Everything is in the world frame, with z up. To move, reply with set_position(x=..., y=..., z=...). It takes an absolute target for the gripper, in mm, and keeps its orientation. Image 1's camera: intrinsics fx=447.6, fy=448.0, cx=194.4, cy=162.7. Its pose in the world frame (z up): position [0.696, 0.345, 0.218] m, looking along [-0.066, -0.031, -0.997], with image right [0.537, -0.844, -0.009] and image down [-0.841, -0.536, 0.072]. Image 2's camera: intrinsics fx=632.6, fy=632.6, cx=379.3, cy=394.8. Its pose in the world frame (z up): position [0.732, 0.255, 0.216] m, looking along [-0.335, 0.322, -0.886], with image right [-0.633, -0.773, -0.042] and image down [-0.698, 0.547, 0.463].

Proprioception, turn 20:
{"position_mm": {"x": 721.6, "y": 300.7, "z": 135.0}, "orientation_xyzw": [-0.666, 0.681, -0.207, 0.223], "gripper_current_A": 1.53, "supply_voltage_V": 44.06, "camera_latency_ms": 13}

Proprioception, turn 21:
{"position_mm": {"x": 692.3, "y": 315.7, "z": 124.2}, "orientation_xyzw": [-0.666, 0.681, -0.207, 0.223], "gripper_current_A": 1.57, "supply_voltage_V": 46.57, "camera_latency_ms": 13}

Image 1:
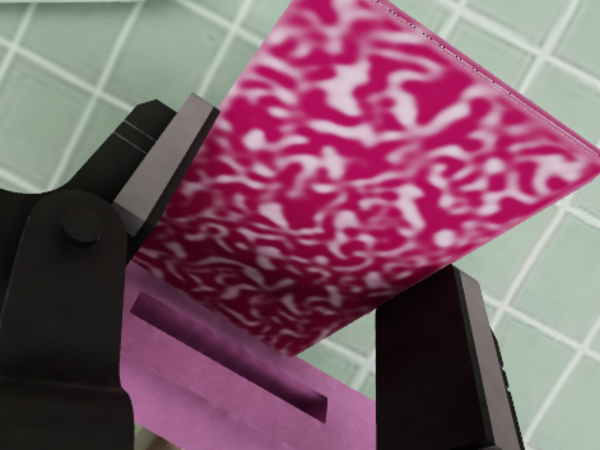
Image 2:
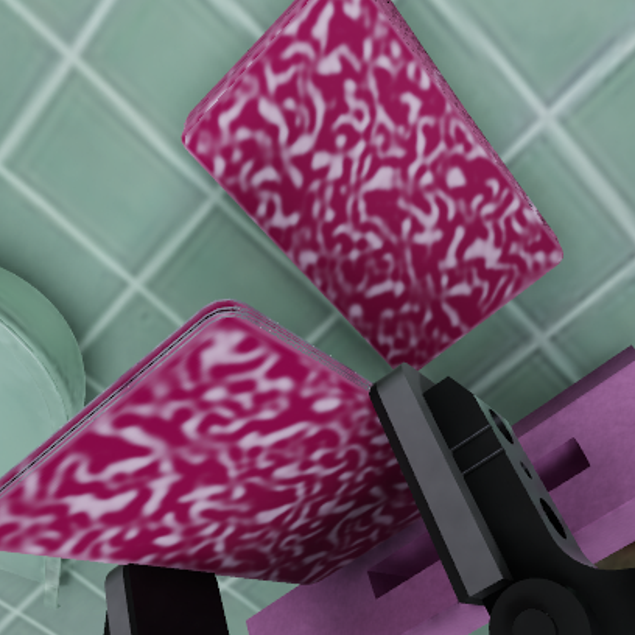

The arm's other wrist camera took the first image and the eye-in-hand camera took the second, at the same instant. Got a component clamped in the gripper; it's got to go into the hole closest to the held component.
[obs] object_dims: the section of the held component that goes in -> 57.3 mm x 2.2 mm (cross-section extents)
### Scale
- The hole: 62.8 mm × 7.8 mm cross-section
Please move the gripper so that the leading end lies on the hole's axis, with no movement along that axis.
set_position(x=689.6, y=301.9, z=128.9)
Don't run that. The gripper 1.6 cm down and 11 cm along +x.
set_position(x=802.3, y=315.7, z=108.2)
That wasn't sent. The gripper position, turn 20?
{"x": 721.6, "y": 300.7, "z": 135.0}
